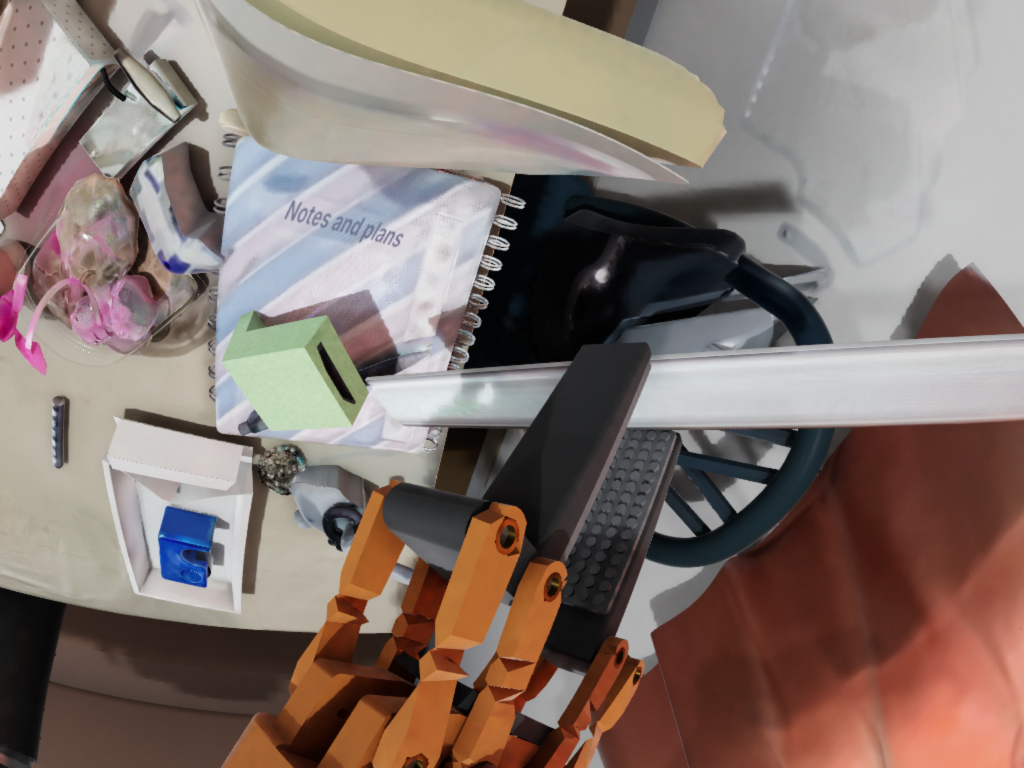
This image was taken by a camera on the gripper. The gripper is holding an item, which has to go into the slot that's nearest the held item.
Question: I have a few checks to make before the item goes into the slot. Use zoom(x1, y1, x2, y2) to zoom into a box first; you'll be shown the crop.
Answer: zoom(230, 250, 640, 660)
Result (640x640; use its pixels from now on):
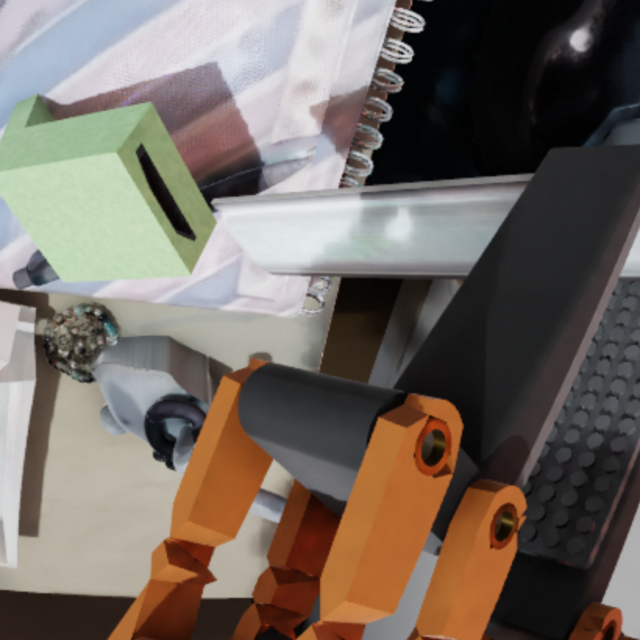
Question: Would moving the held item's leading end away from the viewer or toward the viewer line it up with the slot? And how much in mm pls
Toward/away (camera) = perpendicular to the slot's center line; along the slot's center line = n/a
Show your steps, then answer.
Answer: Leading end at [242, 240], slot at [165, 199]
Gap along the axis ≈ 30.5 mm
Pushed straight in, it lands at [158, 247]
Its miss has a component of 11.1 px toward the viewer
Scale that way ≈ 1.9 px/mm
Offset = 11.1 / 1.9 = 5.8 mm
Final answer: 5.8 mm away
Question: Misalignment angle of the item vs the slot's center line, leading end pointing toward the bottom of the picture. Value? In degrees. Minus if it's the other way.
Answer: -1
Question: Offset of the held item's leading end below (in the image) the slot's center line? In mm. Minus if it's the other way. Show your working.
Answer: Leading end at [242, 240], slot at [165, 199]
Gap along the axis ≈ 30.5 mm
Pushed straight in, it lands at [158, 247]
Its miss has a component of 46.9 px toward the bottom of the picture
Scale that way ≈ 3.24 px/mm
Offset = 46.9 / 3.24 = 14.5 mm
Final answer: 14.5
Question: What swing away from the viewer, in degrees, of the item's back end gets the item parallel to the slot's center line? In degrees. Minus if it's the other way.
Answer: 20
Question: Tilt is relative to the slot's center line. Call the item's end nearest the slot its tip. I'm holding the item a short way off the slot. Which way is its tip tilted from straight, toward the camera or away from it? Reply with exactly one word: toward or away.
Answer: away
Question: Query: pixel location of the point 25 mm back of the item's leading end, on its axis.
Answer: [301, 239]
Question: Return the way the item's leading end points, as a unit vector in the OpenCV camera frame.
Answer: [-0.80, 0.04, 0.59]
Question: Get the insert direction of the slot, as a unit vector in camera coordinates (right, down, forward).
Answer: [-0.96, 0.08, 0.28]
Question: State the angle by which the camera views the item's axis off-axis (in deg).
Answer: 39
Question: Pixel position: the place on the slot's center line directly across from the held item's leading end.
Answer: [247, 190]
